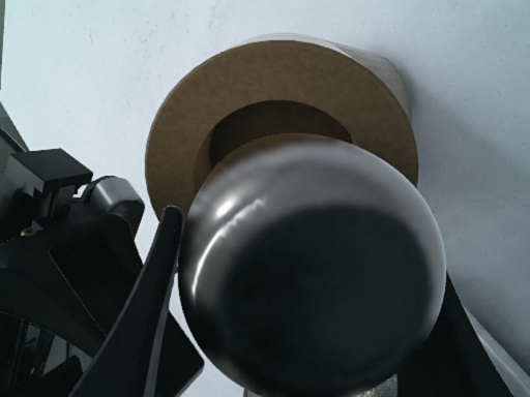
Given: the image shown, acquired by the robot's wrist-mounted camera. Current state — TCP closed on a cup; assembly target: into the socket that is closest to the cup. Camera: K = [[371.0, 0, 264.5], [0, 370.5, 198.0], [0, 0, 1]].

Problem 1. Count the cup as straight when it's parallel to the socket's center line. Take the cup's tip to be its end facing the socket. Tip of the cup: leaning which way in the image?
Left
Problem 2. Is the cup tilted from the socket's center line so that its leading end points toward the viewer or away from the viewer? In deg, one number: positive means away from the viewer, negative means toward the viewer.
13.1
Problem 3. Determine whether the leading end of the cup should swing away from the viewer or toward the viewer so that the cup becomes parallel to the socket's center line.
toward
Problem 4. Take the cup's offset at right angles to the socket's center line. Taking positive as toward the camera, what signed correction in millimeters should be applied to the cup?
+8.5 mm
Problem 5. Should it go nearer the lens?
Yes
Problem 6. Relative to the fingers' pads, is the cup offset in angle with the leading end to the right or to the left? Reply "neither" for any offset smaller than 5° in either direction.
neither
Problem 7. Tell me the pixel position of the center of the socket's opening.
(278, 187)
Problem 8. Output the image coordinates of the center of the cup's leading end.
(281, 216)
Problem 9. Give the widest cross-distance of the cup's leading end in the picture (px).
166 px
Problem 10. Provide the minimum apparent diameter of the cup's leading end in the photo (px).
157 px
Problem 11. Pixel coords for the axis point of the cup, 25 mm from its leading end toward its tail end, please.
(291, 236)
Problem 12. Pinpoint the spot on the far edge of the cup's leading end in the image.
(280, 291)
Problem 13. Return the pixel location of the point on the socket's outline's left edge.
(193, 182)
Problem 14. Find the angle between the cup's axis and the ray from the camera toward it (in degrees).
18.5°
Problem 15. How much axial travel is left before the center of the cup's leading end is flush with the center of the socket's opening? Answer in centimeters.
1.08 cm
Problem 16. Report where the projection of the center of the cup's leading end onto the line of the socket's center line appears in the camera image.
(277, 198)
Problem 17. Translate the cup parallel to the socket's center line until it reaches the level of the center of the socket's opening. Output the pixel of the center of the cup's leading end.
(282, 204)
